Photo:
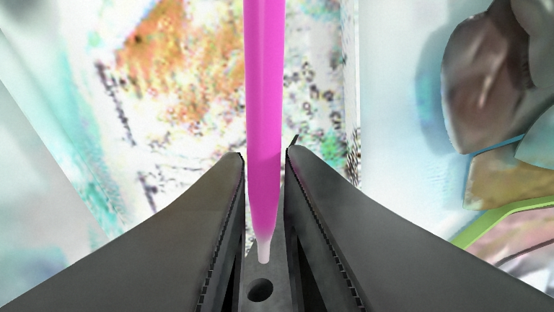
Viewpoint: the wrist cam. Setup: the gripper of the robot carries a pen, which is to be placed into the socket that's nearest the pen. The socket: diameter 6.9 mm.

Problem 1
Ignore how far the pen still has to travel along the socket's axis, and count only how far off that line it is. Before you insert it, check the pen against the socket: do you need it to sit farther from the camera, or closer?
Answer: Closer
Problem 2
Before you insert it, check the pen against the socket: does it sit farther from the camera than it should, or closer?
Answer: Farther
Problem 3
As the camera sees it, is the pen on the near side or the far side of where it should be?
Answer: the far side
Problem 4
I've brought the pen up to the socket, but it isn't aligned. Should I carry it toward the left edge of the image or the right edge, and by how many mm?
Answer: The left edge, 3 mm
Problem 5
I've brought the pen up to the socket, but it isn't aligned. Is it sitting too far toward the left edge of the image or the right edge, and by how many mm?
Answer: The right edge, 3 mm
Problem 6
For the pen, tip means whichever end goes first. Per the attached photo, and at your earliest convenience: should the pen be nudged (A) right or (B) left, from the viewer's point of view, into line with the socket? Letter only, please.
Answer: B
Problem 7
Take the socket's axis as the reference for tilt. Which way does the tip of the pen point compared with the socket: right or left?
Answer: Left
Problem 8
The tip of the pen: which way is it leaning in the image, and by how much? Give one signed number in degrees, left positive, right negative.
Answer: 11°
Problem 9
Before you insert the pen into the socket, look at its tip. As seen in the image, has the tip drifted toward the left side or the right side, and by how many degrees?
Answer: The left side, 11 degrees
